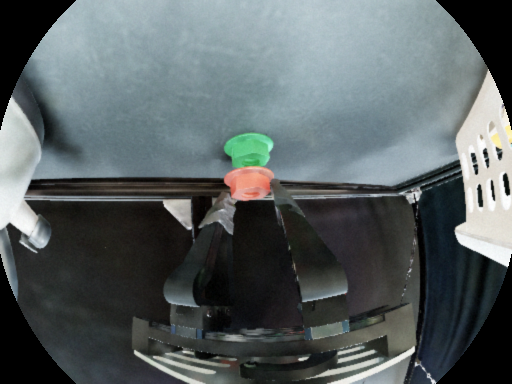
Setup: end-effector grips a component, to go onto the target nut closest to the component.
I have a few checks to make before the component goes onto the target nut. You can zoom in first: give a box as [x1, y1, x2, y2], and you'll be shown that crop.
[190, 120, 290, 220]
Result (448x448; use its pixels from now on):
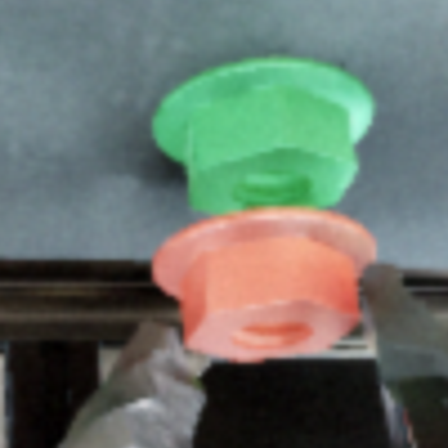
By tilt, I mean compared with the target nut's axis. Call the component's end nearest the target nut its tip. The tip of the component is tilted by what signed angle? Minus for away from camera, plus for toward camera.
-4.6°
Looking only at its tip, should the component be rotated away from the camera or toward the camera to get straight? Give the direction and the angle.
Toward the camera, 4.6°
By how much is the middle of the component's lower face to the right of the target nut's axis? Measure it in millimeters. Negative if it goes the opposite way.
-2
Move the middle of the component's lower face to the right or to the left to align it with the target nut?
Right
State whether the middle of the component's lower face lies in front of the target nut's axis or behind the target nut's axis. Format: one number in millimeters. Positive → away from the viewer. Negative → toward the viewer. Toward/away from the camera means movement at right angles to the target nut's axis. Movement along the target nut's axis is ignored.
6
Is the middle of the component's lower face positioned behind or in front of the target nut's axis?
Behind
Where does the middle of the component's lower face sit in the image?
(263, 257)
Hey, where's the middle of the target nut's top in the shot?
(271, 190)
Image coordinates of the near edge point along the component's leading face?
(257, 205)
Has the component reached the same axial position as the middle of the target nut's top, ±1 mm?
No
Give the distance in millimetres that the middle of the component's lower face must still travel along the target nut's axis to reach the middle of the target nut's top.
8 mm
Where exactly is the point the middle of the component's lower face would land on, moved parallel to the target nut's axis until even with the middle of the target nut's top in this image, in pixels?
(258, 208)
